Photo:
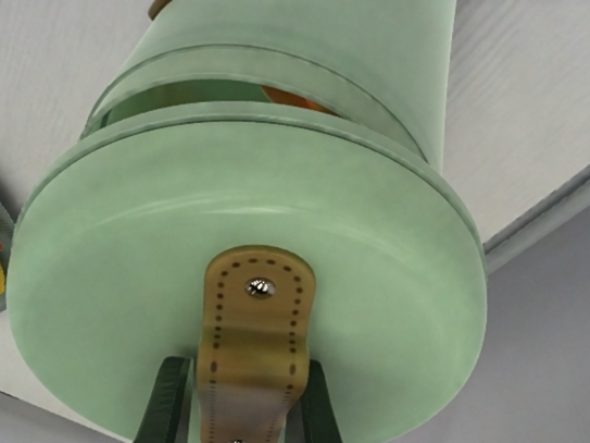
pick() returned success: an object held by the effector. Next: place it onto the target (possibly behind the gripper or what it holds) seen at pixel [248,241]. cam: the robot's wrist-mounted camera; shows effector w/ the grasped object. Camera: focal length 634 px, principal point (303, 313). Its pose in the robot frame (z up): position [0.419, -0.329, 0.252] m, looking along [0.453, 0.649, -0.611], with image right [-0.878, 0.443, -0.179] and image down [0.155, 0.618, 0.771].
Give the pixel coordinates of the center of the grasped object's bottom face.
(253, 297)
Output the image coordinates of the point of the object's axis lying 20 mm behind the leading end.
(248, 364)
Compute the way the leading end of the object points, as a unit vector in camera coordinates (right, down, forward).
[0.01, -0.79, 0.61]
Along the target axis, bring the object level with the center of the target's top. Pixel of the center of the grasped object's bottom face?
(275, 226)
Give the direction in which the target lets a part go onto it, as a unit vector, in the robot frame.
[0.00, 0.00, -1.00]
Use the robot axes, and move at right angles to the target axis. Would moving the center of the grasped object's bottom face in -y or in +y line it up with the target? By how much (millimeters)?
+y, 3 mm
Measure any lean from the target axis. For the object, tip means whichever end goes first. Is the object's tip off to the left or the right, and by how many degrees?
The left, 9°
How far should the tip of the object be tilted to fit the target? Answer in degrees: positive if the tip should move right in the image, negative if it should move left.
+9°
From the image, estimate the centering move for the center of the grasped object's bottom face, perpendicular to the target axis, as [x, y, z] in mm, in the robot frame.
[10.2, 2.9, 0.0]
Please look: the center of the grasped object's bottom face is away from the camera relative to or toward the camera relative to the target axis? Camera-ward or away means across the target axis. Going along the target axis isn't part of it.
Toward
